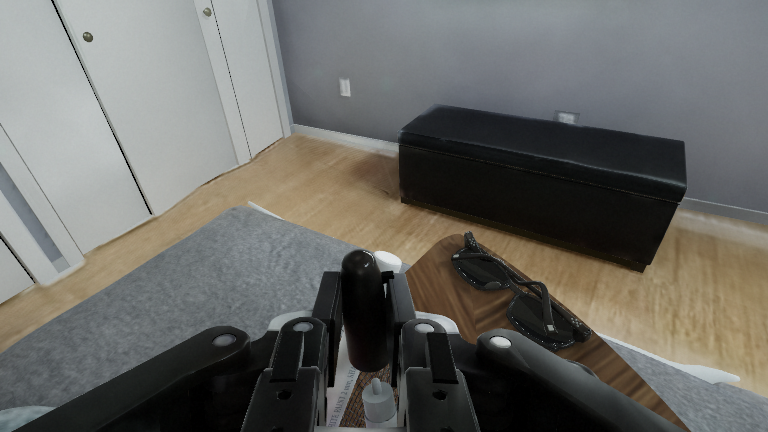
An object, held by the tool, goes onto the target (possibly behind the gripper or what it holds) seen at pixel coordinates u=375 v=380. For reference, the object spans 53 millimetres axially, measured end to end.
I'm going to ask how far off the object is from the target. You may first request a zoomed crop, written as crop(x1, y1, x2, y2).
crop(310, 270, 430, 390)
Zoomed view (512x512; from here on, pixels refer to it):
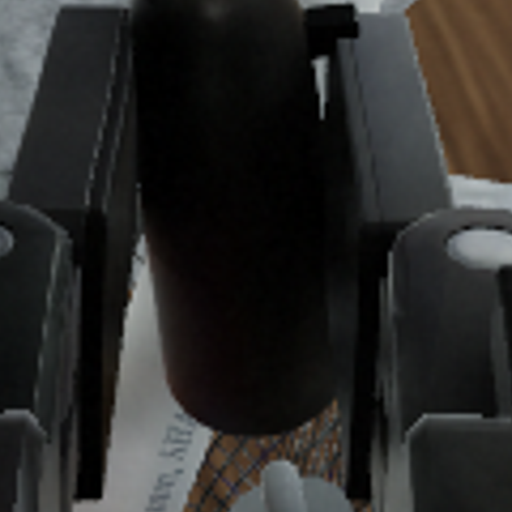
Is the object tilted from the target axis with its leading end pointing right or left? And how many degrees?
left, 1 degree
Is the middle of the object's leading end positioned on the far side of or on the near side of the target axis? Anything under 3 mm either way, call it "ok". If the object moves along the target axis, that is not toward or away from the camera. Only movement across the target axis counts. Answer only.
ok
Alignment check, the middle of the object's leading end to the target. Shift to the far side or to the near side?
far side
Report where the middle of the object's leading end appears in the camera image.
(258, 355)
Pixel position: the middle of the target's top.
(278, 470)
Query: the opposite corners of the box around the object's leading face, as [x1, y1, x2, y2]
[164, 278, 353, 439]
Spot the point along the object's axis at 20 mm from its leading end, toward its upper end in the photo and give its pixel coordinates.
(240, 215)
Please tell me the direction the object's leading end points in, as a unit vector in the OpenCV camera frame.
[0.06, 0.83, 0.55]
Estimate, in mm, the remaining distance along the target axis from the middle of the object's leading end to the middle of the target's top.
22 mm
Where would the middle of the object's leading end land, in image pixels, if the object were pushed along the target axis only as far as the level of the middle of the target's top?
(281, 488)
